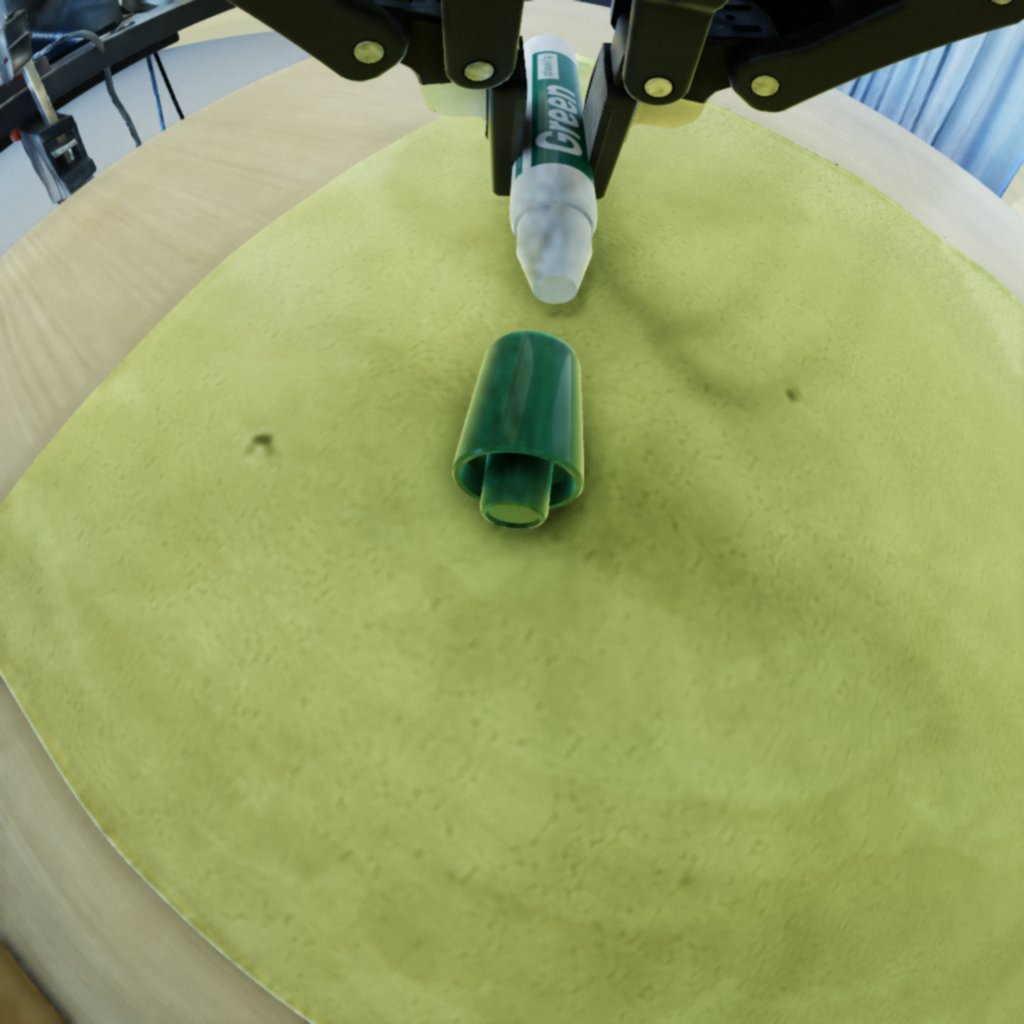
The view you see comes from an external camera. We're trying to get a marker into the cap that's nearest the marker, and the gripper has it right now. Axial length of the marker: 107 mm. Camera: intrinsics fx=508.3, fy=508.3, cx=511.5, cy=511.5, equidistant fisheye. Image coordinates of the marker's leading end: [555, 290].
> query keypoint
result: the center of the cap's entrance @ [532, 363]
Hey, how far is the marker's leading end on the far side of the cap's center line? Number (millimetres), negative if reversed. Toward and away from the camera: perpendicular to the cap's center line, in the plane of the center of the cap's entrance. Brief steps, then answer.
Leading end at [555, 290], cap at [532, 363]
Gap along the axis ≈ 15.1 mm
Pushed straight in, it lands at [549, 350]
Its miss has a component of 14.9 px toward the camera
Scale that way ≈ 4.0 px/mm
Offset = 14.9 / 4.0 = 3.7 mm
Answer: -3.7

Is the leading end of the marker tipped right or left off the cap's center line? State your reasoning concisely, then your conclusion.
Leading end at [555, 290]
50 mm back along its center line: [551, 142]
If it were straight, that would be at [566, 168]
The difference has a component of 18.0 px left
At about 4.13 px/mm, that's 18.0 / 4.13 = 4.4 mm
Its back end leans asin(4.4 / 50) = 5° that way, so its leading end points right
Answer: Right

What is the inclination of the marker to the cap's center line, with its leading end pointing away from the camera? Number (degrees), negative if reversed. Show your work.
Leading end at [555, 290]
50 mm back along its center line: [551, 142]
If it were straight, that would be at [566, 168]
The difference has a component of 25.2 px toward the camera
At about 3.42 px/mm, that's 25.2 / 3.42 = 7.4 mm
Its back end leans asin(7.4 / 50) = 9° that way, so its leading end points away from the camera
Answer: +9
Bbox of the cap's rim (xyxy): [488, 332, 576, 390]
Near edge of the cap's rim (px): [535, 333]
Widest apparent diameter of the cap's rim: 88 px
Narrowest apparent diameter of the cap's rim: 57 px
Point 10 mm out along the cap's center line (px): [537, 322]
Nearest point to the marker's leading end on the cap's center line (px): [539, 303]
